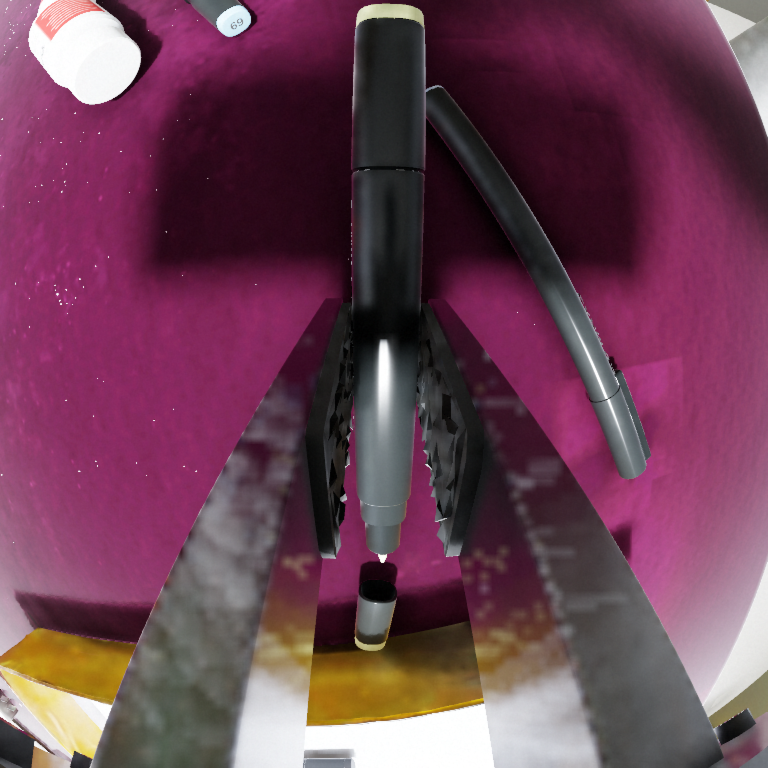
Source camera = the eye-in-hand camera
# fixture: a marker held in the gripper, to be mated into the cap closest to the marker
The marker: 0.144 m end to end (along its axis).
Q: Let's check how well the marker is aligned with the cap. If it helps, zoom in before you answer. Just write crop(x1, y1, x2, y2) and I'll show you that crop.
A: crop(270, 460, 480, 670)
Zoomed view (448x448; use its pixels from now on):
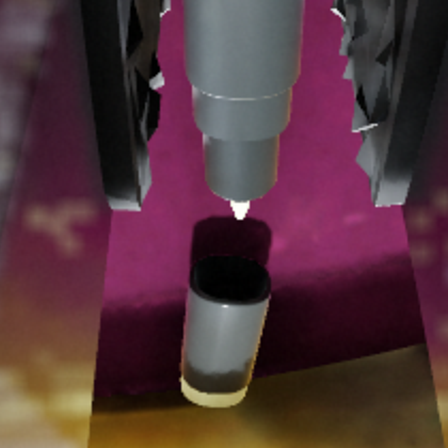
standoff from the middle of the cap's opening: 17 mm
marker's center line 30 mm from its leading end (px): (242, 60)
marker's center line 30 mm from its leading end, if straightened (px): (267, 33)
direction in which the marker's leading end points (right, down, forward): [-0.01, 0.92, 0.39]

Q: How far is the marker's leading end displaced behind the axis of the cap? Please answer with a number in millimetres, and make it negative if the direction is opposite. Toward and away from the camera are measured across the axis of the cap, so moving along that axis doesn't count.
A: -7

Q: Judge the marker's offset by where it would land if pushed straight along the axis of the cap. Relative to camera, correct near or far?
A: Far

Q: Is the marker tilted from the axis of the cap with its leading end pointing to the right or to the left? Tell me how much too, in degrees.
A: right, 5°

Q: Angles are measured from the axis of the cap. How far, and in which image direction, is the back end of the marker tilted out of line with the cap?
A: 5° to the left
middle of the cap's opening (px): (230, 277)
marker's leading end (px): (240, 216)

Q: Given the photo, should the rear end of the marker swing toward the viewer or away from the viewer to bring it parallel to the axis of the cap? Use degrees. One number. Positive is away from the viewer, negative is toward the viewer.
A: 15
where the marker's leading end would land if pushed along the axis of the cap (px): (226, 302)
